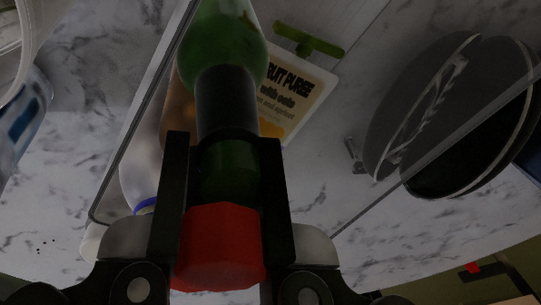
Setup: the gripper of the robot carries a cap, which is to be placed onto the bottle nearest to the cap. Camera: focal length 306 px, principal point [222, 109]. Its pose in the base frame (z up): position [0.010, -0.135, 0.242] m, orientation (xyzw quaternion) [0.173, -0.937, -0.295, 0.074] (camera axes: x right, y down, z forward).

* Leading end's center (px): [220, 223]
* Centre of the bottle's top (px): [234, 191]
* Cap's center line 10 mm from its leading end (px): [220, 259]
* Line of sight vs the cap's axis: 63.5 deg
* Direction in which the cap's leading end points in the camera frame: [-0.01, -0.68, 0.73]
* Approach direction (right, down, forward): [-0.04, -0.58, 0.81]
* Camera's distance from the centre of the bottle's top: 9.4 cm
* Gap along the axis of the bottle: 7 mm
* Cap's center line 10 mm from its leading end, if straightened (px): [221, 257]
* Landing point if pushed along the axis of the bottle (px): [219, 202]
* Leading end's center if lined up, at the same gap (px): [235, 211]

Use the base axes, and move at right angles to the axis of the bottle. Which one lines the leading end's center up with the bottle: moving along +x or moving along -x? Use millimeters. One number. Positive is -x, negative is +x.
2

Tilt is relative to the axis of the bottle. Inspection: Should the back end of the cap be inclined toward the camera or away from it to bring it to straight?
The back end should be inclined 7.6° toward the camera.

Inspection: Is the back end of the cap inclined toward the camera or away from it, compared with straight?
The back end is inclined 7.6° away from the camera.

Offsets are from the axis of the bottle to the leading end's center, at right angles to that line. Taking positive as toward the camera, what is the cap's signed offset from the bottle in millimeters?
-5 mm

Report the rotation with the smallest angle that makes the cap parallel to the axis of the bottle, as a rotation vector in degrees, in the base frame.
[8, 1, 0]

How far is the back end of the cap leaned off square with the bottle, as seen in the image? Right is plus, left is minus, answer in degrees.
-2.1°

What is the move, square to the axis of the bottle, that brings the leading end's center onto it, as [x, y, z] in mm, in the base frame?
[-2.1, -6.4, 0.0]
